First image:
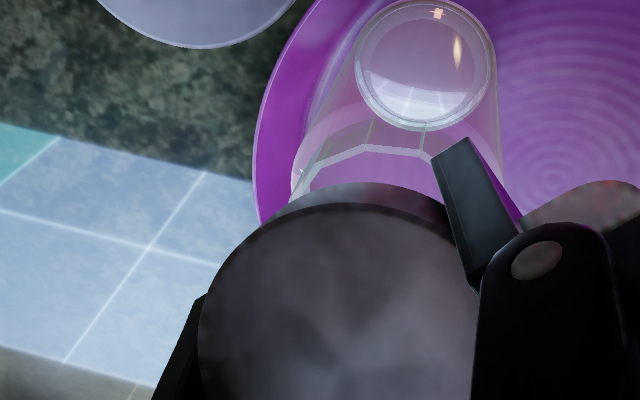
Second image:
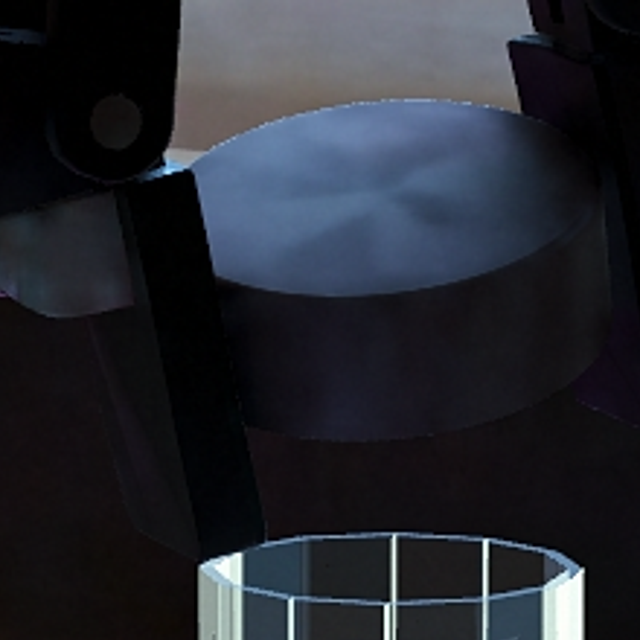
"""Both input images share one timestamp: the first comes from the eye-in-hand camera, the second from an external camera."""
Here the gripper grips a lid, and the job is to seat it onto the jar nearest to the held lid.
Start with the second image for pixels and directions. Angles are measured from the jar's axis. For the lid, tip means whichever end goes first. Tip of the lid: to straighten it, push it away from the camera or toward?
Toward
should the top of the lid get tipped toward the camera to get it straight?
no
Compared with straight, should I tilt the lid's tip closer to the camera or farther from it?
Closer to the camera.
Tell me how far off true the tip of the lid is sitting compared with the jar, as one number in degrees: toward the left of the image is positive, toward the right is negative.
-5°
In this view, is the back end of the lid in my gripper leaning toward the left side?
Yes
